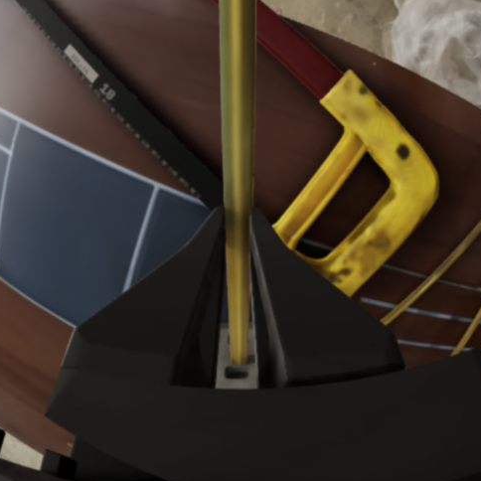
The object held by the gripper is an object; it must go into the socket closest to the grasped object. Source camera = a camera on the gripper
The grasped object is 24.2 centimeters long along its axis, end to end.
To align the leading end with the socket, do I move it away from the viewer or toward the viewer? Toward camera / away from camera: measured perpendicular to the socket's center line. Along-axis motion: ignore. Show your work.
Leading end at [238, 361], socket at [236, 372]
Gap along the axis ≈ 2.1 mm
Pushed straight in, it lands at [239, 362]
Its miss has a component of 8.5 px away from the viewer
Scale that way ≈ 1.31 px/mm
Offset = 8.5 / 1.31 = 6.5 mm
Final answer: Toward
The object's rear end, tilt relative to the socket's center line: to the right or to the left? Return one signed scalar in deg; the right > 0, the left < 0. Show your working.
Leading end at [238, 361]
50 mm back along its center line: [238, 324]
If it were straight, that would be at [228, 322]
The difference has a component of 9.2 px to the right
At about 1.9 px/mm, that's 9.2 / 1.9 = 4.8 mm
Its rear end leans asin(4.8 / 50) = 6° that way, so its leading end points to the left
Final answer: 6
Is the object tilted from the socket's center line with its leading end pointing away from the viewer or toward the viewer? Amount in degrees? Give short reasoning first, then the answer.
Leading end at [238, 361]
50 mm back along its center line: [238, 324]
If it were straight, that would be at [228, 322]
The difference has a component of 4.3 px toward the viewer
At about 1.52 px/mm, that's 4.3 / 1.52 = 2.8 mm
Its rear end leans asin(2.8 / 50) = 3° that way, so its leading end points away from the viewer
Final answer: Away, 3°
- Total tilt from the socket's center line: 6°
